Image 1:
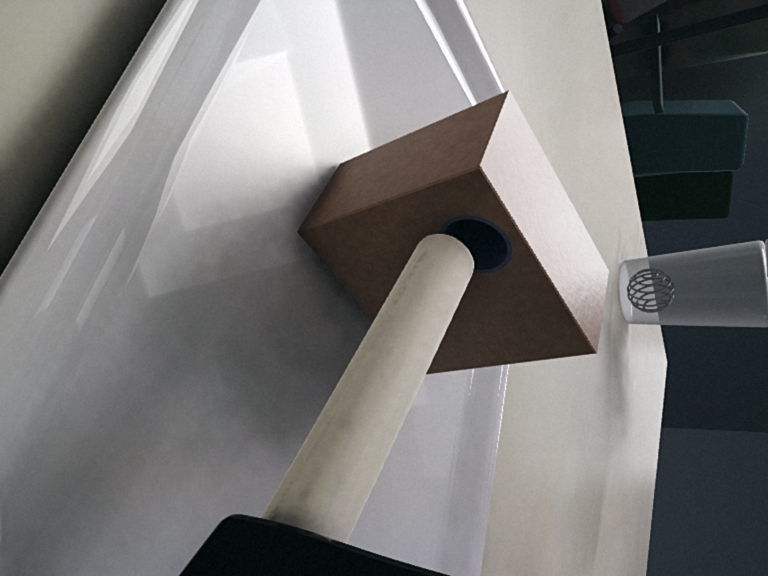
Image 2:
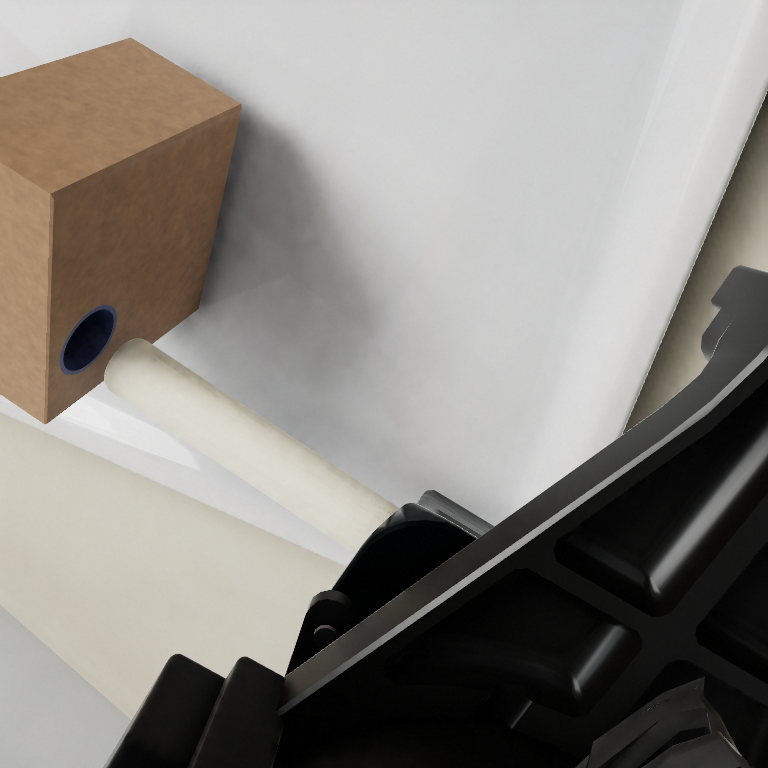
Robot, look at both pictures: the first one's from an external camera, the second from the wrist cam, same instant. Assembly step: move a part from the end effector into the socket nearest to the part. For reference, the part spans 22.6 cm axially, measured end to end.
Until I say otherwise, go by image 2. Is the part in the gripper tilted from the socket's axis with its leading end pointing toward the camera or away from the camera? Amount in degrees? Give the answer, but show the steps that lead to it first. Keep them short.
If it were straight, the part would be seen about 66° from end-on
It's seen about 71° from end-on
Its back end leans 71 - 66 = 5° away from the camera, so its leading end points toward the camera
Answer: toward, 5°
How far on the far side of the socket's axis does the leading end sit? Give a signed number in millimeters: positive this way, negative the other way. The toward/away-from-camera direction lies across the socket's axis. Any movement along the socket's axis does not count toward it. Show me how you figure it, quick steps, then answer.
Image 2: leading end at (119, 359), socket at (89, 340)
Image 1: leading end at (448, 253), socket at (474, 245)
Let g be the gap along the axis, d the offset away from image 2's camera, and s the offset downward in image 2
s ≈ -0.1 mm
In image 2 it looks 7.6 mm out along the axis: 0.9 g + 0.44 d = 7.6
In image 1 it looks -5.1 mm across the axis (right is positive): -0.99 d + 0.16 s = -5.1
Solving: g = 5.9 mm, d = 5.1 mm
Answer: 5.1
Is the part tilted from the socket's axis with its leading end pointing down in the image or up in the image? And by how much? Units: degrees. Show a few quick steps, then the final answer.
Leading end at (119, 359)
50 mm back along its center line: (301, 480)
If it were straight, that would be at (300, 479)
The difference has a component of 0.4 px down in the image
At about 4.54 px/mm, that's 0.4 / 4.54 = 0.1 mm
Its back end leans asin(0.1 / 50) = 0° that way
Answer: 0°
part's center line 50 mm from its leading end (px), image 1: (356, 430)
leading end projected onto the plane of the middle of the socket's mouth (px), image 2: (98, 345)
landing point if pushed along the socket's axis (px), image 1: (454, 236)
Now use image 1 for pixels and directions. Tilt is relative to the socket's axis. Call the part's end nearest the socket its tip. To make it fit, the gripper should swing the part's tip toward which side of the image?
Left
